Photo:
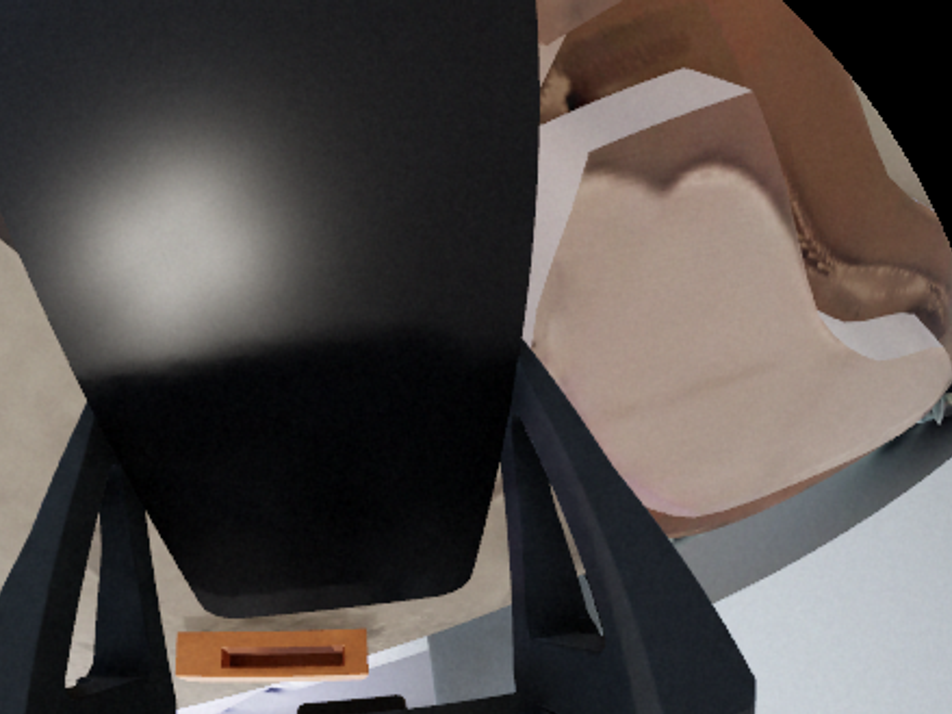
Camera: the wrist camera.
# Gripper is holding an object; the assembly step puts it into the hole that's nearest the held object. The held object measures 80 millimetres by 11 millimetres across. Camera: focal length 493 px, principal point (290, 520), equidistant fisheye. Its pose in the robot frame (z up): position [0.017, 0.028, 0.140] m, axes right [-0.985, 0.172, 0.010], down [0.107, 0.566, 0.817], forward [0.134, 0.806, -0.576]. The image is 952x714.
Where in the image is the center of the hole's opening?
(282, 657)

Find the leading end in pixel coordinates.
(336, 593)

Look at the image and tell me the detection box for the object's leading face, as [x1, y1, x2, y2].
[225, 565, 452, 619]

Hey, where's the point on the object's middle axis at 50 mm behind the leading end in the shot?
(320, 481)

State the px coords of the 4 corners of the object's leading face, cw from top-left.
(226, 589), (444, 565), (452, 594), (225, 619)

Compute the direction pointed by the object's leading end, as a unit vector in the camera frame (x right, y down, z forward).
[0.15, 0.63, 0.77]

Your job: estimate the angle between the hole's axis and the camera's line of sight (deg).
9.2°

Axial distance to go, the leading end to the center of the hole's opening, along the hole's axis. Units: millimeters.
Can't tell exactly when looking along the axis: about 171 to 205 mm. A side view would settle it.

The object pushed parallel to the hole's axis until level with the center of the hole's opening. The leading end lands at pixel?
(329, 665)

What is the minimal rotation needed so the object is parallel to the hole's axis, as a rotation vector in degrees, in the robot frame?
[-15, 1, -5]

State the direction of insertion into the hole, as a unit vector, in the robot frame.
[0.10, 0.98, -0.20]

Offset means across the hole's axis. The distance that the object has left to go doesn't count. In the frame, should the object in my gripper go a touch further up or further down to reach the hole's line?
up

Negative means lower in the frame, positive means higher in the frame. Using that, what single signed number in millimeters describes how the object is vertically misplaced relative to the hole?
-6.1 mm

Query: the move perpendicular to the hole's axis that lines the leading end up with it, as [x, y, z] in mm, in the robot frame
[31.0, -4.6, -6.7]

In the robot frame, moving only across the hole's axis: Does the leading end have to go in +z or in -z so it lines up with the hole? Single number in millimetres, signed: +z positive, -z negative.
-6.7

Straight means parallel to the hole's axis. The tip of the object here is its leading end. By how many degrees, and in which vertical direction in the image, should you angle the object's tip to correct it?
15.3° up

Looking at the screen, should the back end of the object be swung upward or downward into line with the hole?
downward

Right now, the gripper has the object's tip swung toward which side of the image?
Right

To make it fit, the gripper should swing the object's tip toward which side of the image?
Left

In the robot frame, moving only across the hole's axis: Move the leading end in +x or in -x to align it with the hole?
+x

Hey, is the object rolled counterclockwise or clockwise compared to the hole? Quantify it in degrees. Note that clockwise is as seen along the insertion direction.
Counterclockwise, 2.7°

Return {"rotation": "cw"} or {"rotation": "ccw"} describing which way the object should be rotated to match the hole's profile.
{"rotation": "cw"}
